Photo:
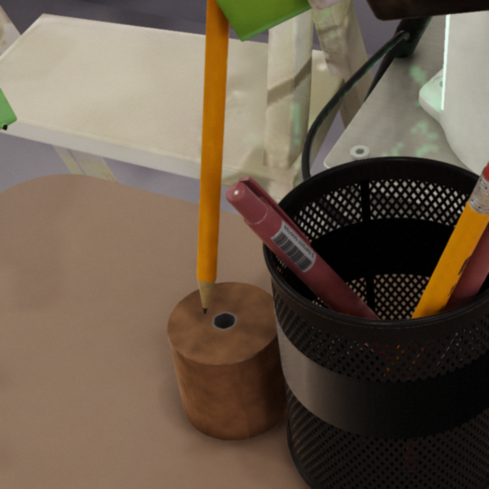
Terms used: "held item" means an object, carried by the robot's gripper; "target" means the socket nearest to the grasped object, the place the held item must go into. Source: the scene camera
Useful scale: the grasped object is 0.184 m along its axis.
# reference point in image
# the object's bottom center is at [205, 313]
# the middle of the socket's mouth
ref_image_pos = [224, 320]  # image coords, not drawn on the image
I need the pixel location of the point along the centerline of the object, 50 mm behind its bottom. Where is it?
[209, 204]
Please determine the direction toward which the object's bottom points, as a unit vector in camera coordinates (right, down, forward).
[-0.05, 0.78, 0.62]
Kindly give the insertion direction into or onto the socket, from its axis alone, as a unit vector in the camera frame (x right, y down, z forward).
[0.11, 0.75, 0.65]
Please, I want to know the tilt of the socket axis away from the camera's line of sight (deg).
46 deg
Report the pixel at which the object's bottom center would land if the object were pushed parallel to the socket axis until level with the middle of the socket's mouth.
[206, 319]
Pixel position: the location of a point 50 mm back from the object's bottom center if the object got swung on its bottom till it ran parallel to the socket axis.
[185, 209]
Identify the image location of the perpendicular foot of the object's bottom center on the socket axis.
[223, 315]
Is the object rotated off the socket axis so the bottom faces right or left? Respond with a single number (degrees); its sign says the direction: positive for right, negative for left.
-10
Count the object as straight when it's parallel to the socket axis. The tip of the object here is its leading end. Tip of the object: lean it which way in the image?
Right
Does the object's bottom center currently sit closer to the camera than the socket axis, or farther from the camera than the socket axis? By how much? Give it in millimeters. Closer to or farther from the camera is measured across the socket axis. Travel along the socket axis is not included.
Farther, 2.4 mm
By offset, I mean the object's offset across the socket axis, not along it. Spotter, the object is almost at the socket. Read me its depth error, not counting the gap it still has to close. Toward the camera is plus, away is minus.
-2.4 mm
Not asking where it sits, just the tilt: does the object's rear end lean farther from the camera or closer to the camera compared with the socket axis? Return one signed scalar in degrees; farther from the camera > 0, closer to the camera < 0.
1
